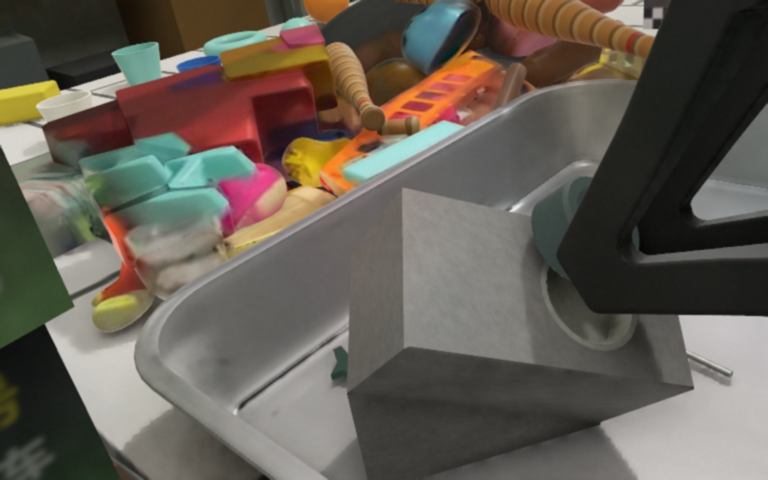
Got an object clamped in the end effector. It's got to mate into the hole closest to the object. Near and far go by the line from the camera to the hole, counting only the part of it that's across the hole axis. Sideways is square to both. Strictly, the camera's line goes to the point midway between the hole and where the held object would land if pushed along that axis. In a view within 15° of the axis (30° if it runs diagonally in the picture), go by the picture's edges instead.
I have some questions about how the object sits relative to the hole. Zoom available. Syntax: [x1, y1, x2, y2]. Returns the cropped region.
[400, 100, 720, 420]
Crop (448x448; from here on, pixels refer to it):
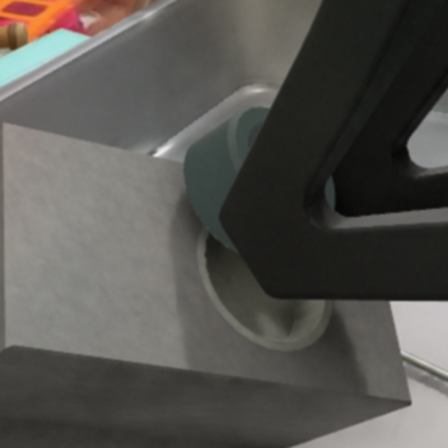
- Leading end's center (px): [233, 198]
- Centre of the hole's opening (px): [266, 273]
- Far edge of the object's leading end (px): [266, 177]
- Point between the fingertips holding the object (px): [284, 233]
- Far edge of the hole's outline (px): [306, 244]
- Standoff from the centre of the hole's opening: 3 mm
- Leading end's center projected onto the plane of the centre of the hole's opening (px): [222, 205]
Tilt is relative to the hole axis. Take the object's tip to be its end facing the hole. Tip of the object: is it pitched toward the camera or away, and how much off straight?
Toward, 8°
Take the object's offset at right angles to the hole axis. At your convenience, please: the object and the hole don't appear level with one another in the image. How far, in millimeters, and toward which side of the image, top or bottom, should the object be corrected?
Toward the bottom, 12 mm
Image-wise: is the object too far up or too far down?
Too far up
